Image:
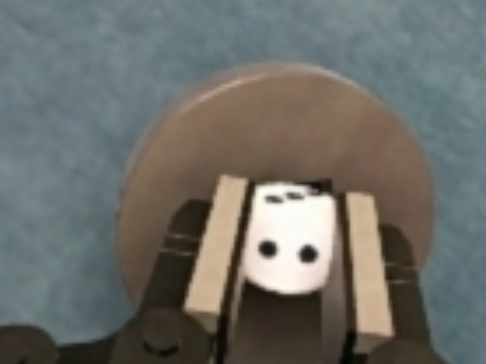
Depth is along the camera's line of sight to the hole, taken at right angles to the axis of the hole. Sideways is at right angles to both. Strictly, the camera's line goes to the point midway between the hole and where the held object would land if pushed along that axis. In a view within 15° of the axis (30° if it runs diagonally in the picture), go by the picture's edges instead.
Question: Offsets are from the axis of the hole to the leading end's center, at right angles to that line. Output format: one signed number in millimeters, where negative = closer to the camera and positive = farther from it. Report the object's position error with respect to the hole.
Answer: -3.4
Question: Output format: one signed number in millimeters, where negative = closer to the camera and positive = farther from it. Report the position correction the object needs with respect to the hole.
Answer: 3.4
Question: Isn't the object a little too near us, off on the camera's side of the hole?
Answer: Yes
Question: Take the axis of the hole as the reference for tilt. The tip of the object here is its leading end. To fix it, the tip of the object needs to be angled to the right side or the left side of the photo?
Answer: It needs to be angled to the left side.
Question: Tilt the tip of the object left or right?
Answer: Left
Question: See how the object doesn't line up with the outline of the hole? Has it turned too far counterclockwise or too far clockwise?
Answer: clockwise
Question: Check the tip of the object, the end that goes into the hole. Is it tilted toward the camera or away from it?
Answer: Away from it
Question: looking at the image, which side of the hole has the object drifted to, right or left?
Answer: right
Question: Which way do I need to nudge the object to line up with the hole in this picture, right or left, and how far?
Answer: Left, 2.2 mm
